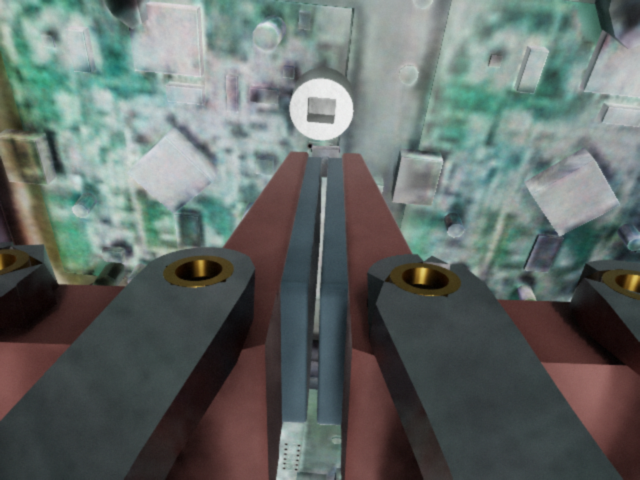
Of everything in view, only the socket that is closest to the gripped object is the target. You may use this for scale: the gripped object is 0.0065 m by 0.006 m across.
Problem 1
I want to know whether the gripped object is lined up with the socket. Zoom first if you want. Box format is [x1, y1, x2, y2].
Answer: [260, 70, 380, 190]
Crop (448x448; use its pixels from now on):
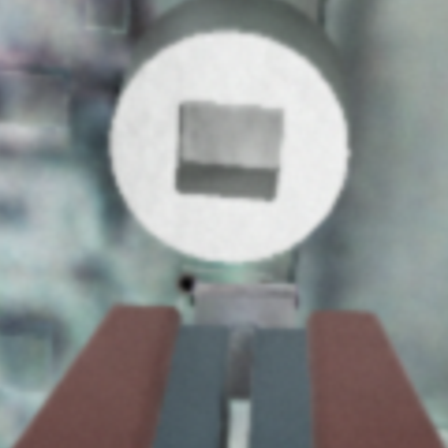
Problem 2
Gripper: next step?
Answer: Tilt the gripped object's back end 10° away from the viewer, pivoting on its leading end. Turn it 4° clockwise, as seen from its back end. Move the gripped object 2.5 mm to the left and 3.1 mm toward the viewer. Then guide it straight in.
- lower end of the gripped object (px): (245, 323)
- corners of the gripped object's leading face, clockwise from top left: (193, 281), (298, 282), (296, 365), (193, 363)
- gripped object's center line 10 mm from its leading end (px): (241, 372)
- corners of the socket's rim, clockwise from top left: (179, 99), (285, 108), (276, 202), (174, 193)
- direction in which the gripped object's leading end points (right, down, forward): [0.03, -0.44, 0.90]
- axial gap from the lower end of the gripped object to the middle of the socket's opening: 20.5 mm
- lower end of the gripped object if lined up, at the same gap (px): (211, 272)
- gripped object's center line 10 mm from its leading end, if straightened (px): (237, 399)
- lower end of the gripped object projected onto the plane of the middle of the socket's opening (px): (258, 197)
